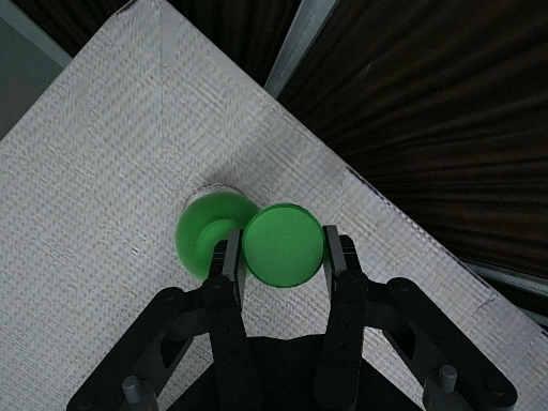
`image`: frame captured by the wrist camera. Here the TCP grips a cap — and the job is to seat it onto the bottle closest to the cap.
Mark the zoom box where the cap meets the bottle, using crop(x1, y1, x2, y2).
crop(170, 120, 420, 370)
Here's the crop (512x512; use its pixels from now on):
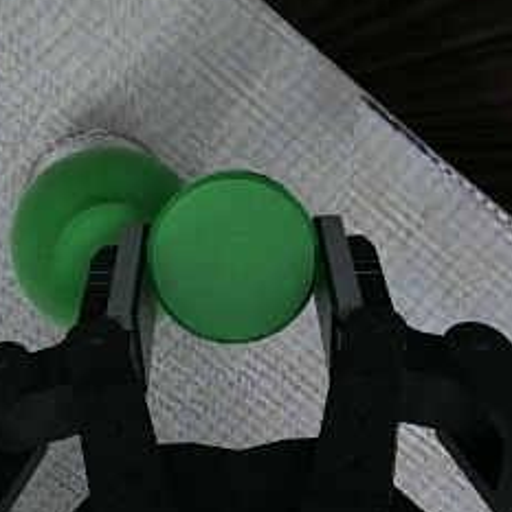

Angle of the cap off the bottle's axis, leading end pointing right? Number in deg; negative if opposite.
9

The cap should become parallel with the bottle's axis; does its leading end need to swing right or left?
left

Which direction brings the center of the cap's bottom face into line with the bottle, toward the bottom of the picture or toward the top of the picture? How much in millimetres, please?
down, 6.6 mm

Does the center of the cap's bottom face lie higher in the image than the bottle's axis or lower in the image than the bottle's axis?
higher
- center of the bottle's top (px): [112, 263]
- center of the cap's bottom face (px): [233, 249]
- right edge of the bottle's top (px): [173, 262]
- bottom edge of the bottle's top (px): [112, 323]
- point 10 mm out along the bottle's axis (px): [113, 268]
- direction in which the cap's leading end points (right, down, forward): [0.02, -0.05, 1.00]
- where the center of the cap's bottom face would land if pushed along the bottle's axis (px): [217, 237]
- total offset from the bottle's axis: 29.9 mm
